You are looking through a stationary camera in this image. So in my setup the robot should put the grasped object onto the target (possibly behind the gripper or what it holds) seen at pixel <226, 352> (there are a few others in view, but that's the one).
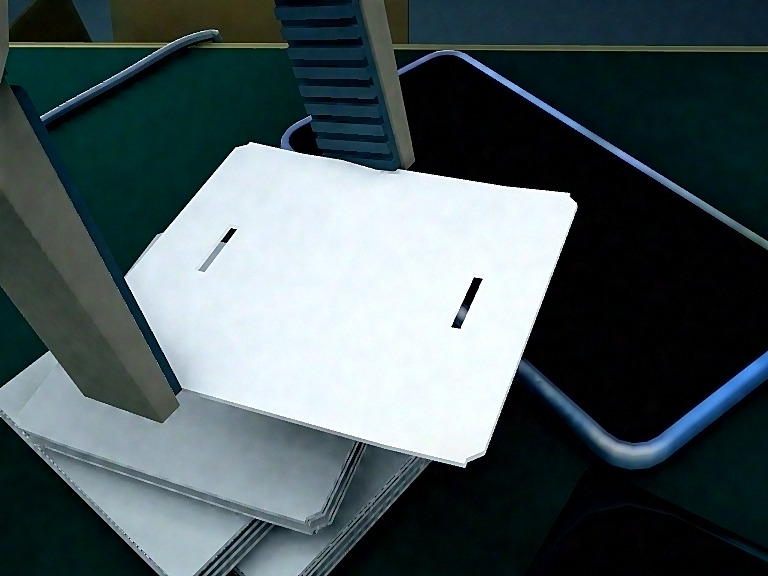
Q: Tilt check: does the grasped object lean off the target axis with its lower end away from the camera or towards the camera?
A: towards
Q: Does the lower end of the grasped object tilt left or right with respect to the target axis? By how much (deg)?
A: left, 2°
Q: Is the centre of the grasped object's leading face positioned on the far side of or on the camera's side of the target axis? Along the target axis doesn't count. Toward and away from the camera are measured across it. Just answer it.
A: camera's side
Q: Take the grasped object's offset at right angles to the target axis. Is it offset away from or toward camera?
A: Toward
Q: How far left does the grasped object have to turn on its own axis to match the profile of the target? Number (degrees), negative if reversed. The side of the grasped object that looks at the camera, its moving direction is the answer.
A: 0
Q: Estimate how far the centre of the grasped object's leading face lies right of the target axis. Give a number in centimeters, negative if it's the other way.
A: 2.7
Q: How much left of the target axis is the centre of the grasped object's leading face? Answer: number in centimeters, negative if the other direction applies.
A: -2.7
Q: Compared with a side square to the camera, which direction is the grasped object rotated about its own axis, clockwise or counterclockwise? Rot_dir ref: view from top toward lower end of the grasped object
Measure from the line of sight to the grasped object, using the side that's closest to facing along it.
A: clockwise
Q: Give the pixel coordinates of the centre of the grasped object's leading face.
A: (336, 277)
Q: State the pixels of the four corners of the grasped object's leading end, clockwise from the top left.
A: (267, 151), (549, 197), (439, 464), (95, 366)
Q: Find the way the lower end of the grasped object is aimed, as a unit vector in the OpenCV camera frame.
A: [0.10, 0.71, 0.70]
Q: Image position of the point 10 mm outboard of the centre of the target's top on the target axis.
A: (215, 325)
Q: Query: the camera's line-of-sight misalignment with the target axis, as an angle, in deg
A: 42°
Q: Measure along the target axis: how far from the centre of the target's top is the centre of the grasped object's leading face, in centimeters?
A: 3.6 cm
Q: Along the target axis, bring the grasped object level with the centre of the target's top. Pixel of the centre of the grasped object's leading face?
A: (363, 388)
